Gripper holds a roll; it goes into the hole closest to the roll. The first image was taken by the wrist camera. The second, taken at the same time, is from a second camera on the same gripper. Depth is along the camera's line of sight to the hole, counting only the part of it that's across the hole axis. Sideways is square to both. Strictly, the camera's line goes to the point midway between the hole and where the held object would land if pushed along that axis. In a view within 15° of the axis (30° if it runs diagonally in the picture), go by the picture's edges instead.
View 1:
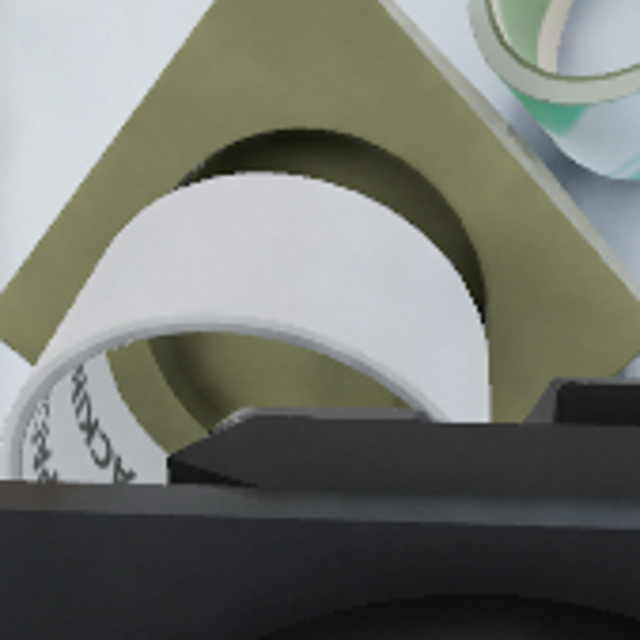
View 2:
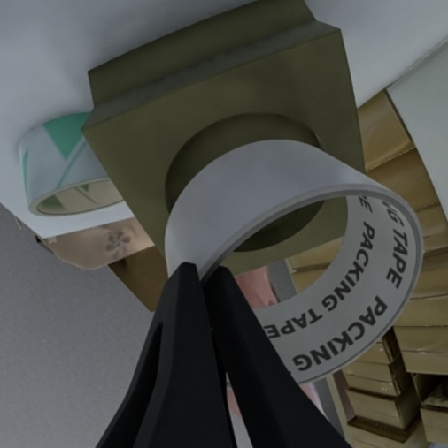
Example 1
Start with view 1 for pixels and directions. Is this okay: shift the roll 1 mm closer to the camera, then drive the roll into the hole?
No. Swing the roll's rear end 6.9° left and 12.5° closer to the camera, pivoting on its leading end. Then make that move, and slide it straight in.
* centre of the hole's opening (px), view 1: [313, 319]
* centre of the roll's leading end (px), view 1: [289, 371]
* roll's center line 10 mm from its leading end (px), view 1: [282, 400]
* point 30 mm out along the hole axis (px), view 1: [292, 362]
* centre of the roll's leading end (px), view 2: [267, 238]
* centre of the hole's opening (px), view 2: [251, 192]
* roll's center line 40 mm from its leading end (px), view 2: [309, 299]
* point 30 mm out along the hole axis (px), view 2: [264, 233]
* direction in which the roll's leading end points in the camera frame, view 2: [-0.20, -0.27, 0.94]
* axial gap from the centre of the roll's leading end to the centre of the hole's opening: 34 mm
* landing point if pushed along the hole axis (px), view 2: [251, 190]
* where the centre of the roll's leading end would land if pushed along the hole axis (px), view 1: [313, 323]
